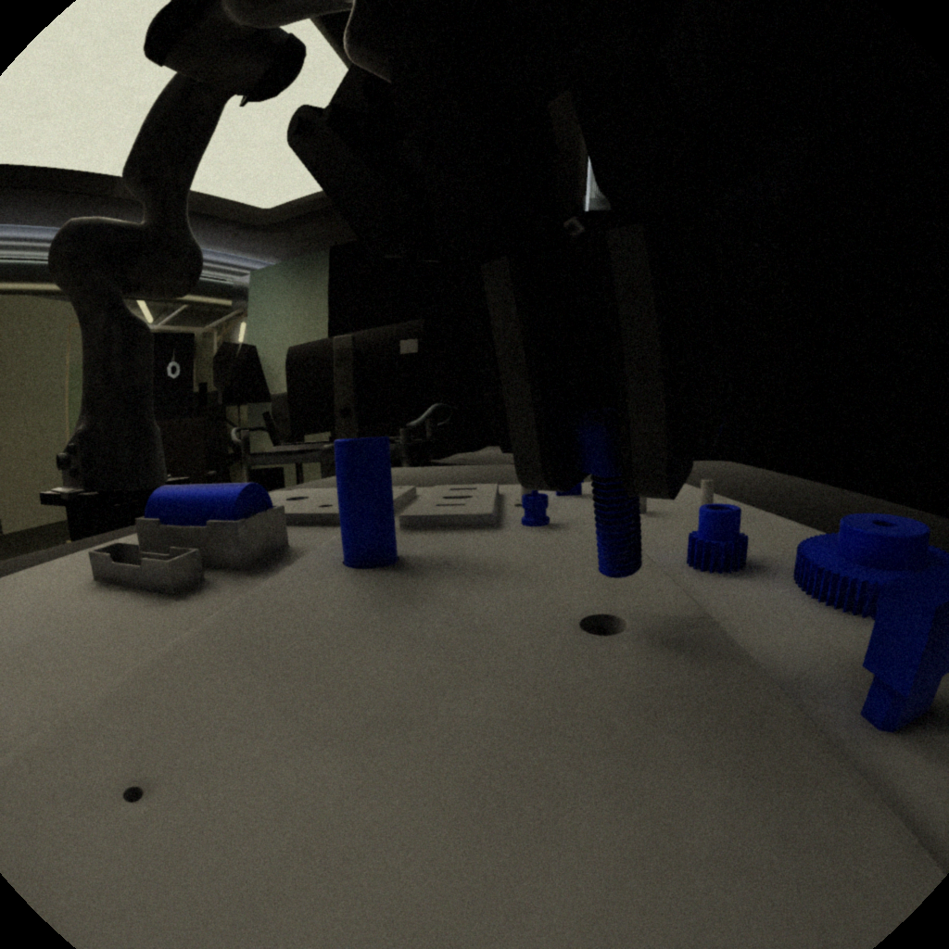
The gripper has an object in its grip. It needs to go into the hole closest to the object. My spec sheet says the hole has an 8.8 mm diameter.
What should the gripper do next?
Tilt the object's upper end 4.5° to the right and 14.0° further from the camera, pivoting on its lower end. Shift the object 3 mm to the left and 2 mm nearer to the camera. Then guide it straight in.
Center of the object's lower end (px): [620, 566]
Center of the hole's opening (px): [603, 623]
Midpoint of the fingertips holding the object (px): [610, 434]
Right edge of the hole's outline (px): [627, 624]
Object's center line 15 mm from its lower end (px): [615, 491]
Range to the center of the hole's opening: 8.3 cm
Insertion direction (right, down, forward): [0.04, 0.99, 0.11]
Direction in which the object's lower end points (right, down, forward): [0.19, 0.93, 0.30]
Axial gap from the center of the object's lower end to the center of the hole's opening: 11 mm
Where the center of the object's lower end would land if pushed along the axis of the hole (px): [617, 618]
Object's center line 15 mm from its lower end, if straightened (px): [622, 486]
